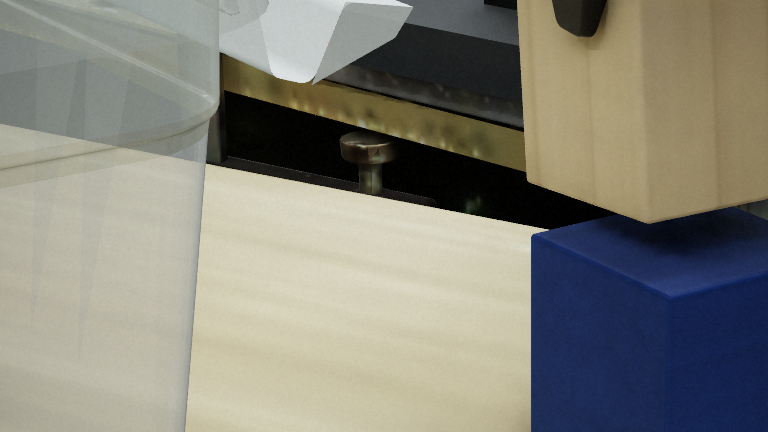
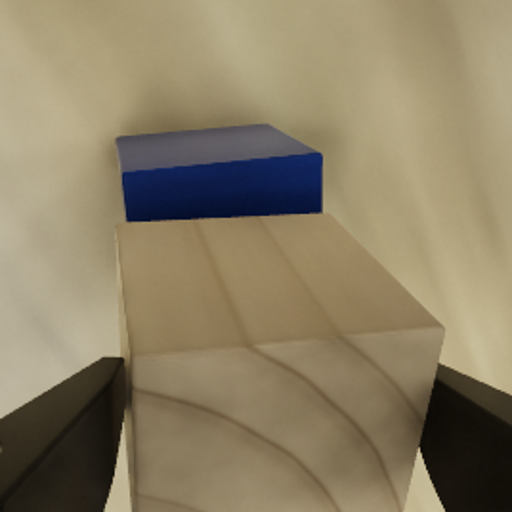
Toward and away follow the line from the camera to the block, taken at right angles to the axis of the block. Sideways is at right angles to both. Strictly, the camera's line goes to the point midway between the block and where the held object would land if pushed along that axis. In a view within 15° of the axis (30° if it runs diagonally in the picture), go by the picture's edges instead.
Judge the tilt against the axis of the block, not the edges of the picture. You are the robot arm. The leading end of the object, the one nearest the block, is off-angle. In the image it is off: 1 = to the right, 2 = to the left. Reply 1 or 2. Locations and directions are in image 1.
1
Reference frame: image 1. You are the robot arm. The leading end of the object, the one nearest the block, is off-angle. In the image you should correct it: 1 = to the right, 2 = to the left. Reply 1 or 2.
2
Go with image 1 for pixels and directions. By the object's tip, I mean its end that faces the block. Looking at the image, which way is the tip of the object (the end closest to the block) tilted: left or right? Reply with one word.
right
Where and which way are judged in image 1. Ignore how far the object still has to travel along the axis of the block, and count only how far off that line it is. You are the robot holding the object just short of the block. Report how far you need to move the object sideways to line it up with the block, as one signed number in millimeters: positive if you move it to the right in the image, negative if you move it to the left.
+2.2 mm
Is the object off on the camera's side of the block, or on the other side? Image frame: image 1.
the other side
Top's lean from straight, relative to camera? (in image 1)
3.7° away from the camera.
